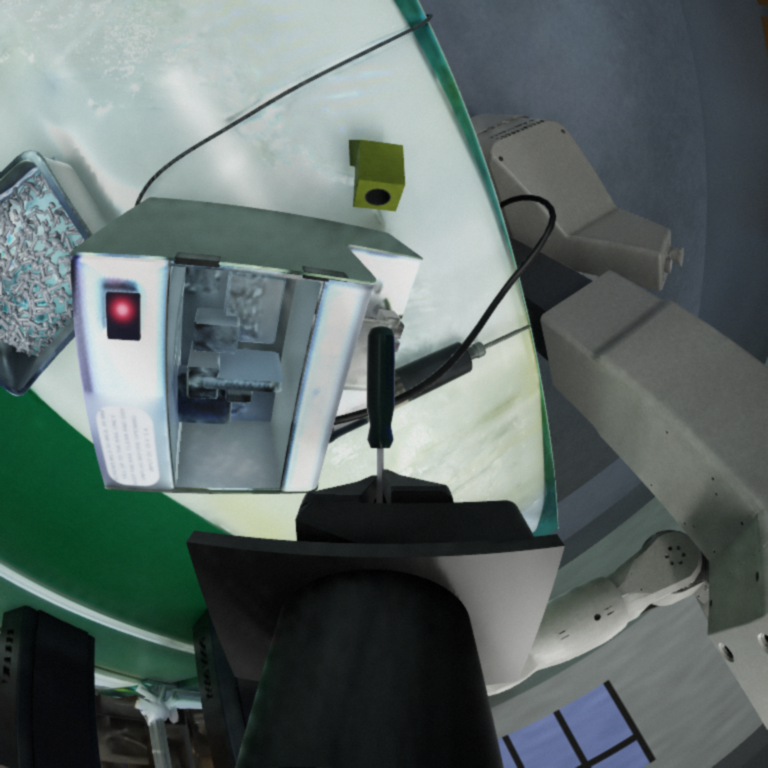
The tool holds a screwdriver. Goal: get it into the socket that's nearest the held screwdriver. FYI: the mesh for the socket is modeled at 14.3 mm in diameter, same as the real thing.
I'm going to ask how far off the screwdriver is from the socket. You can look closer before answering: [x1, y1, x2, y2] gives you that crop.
[150, 120, 530, 500]
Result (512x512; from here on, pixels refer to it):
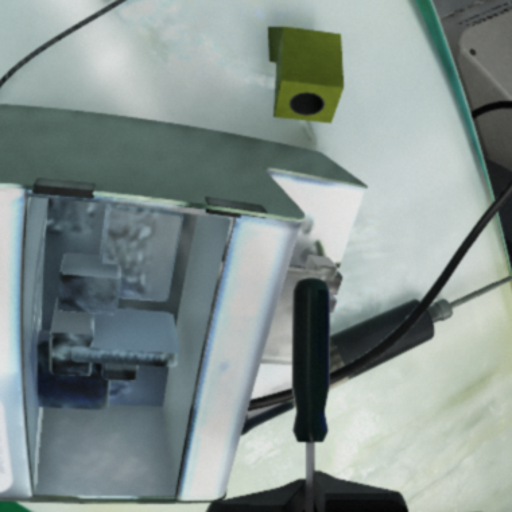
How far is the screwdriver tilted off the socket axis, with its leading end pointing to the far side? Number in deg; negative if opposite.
-10
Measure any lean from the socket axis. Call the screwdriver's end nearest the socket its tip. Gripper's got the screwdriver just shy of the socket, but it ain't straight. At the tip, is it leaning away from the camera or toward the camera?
Toward
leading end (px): [311, 279]
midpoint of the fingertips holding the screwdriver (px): [310, 490]
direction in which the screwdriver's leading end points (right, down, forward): [0.00, -1.00, 0.08]
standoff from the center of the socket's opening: 87.0 mm
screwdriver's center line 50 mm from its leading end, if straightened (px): [311, 413]
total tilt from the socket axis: 10 deg
